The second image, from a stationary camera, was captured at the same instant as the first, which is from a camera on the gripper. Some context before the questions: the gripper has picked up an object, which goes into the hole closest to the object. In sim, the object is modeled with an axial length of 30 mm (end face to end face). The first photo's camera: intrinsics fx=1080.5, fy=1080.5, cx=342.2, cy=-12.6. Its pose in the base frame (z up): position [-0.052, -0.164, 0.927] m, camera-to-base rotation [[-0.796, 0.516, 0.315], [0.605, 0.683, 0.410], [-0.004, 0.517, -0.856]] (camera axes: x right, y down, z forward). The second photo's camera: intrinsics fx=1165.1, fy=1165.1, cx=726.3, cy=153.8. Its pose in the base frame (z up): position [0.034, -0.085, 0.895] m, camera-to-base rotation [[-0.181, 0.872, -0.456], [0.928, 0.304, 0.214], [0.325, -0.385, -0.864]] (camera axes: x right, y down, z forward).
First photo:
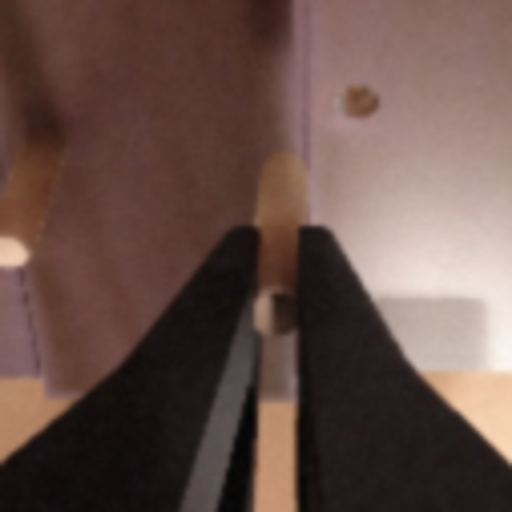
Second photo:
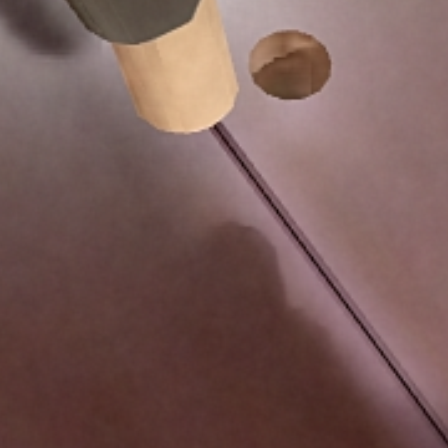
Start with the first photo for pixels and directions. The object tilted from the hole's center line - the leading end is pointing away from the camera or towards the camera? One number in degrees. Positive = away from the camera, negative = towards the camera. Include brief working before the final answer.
Leading end at [284, 170]
30 mm back along its center line: [276, 314]
If it were straight, that would be at [269, 377]
The difference has a component of 55.1 px towards the camera
At about 7.24 px/mm, that's 55.1 / 7.24 = 7.6 mm
Its rear end leans asin(7.6 / 30) = 15° that way, so its leading end points away from the camera
Answer: 15
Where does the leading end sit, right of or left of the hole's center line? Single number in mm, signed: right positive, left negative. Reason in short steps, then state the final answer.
Leading end at [284, 170], hole at [357, 101]
Gap along the axis ≈ 9.6 mm
Pushed straight in, it lands at [288, 120]
Its miss has a component of 68.0 px left
Scale that way ≈ 7.9 px/mm
Offset = 68.0 / 7.9 = 8.6 mm
Answer: -8.6
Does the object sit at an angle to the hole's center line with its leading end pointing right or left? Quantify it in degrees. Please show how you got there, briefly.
Leading end at [284, 170]
30 mm back along its center line: [276, 314]
If it were straight, that would be at [269, 377]
The difference has a component of 6.0 px right
At about 10.59 px/mm, that's 6.0 / 10.59 = 0.6 mm
Its rear end leans asin(0.6 / 30) = 1° that way, so its leading end points left
Answer: left, 1 deg
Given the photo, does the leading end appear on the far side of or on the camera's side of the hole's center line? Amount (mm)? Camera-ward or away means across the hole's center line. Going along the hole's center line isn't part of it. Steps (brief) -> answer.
The first photo: leading end at [284, 170], hole at [357, 101]
The second photo: leading end at [188, 100], hole at [290, 65]
Let g be the gap along the axis, d the offset away from the first photo's camera, and s the offset to the right in the first photo
s ≈ -8.6 mm
In the first photo it looks 8.1 mm out along the axis: 0.6 g + 0.8 d + 0.04 s = 8.1
In the second photo it looks -2.2 mm out along the axis: 0.45 g - 0.76 d + 0.47 s = -2.2
Solving: g = 9.7 mm, d = 3.3 mm
Answer: far side, 3.3 mm
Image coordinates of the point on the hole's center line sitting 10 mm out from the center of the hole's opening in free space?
[358, 153]
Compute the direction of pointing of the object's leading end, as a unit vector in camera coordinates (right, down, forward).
[-0.02, -0.28, 0.96]
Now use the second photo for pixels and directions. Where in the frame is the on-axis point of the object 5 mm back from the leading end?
[171, 44]
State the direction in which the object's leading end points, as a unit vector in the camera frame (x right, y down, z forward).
[-0.17, 0.58, 0.80]
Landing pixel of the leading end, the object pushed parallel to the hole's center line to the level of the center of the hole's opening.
[199, 163]
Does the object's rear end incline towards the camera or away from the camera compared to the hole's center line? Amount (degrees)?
away, 14 deg
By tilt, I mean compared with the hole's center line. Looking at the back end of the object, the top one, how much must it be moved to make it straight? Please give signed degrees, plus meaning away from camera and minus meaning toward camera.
-14°
